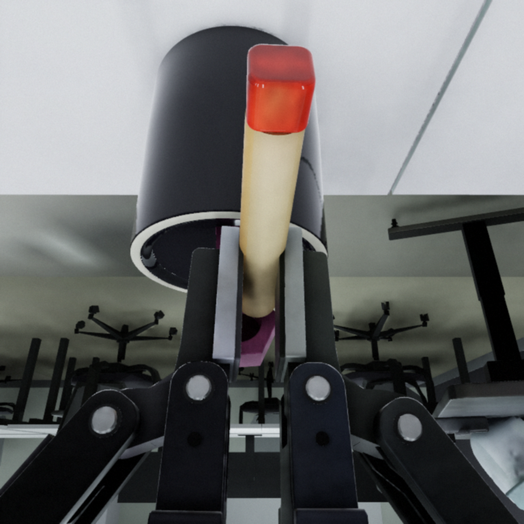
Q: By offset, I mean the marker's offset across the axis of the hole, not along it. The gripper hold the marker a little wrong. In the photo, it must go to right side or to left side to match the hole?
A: Left side

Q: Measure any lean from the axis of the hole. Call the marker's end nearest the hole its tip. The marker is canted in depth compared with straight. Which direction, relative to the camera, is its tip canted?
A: Toward the camera

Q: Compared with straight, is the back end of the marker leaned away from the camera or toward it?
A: Away from the camera

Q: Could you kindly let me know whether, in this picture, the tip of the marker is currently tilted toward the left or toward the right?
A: The tip is tilted toward the left.

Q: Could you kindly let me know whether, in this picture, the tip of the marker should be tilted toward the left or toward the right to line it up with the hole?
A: The tip should be tilted toward the right.

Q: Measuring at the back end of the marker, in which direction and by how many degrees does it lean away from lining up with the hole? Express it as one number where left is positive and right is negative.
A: -2°

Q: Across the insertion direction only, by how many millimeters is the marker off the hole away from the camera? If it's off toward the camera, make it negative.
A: +6.6 mm

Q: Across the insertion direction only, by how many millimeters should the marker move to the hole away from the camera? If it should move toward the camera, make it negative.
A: -6.6 mm

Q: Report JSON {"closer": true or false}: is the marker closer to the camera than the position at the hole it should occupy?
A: {"closer": false}
